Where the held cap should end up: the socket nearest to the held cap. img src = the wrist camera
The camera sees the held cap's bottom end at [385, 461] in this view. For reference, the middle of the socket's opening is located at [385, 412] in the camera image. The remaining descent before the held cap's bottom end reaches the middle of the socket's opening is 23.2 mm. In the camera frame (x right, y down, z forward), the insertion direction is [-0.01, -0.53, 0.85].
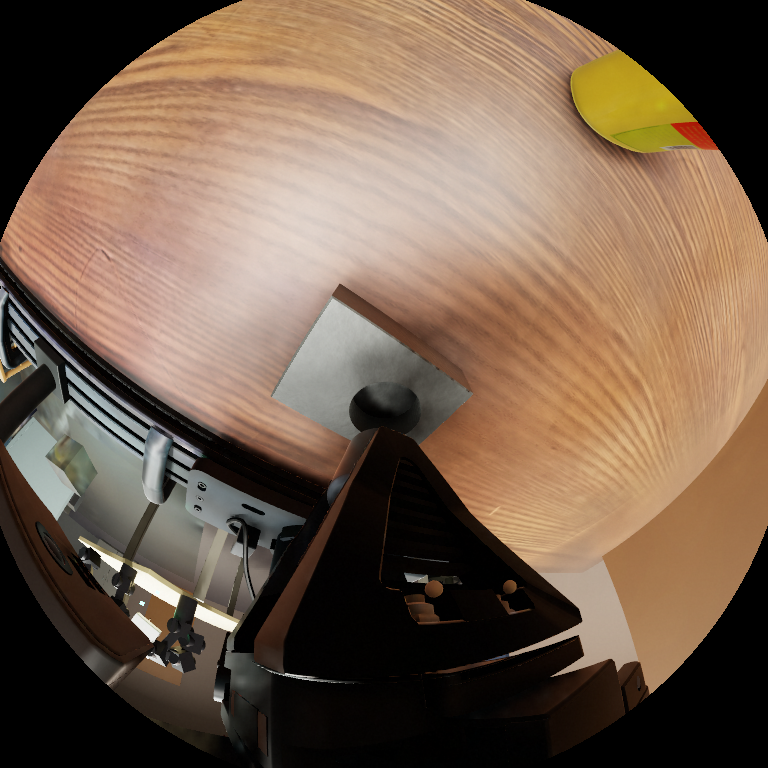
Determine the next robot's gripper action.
Swing the held cap's back end 12 degrees to the right and 8 degrees away from the viewer, pivoting on its leading end. Move the held cap 6.8 mm toward the viewer. Then guide it straight in.
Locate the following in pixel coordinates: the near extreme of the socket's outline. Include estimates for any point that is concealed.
[384, 381]
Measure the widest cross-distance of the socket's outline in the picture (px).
72 px
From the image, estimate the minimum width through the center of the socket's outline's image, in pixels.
57 px
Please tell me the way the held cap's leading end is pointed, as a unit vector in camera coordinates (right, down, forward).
[0.20, -0.41, 0.89]
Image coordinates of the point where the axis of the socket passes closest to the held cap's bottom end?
[386, 449]
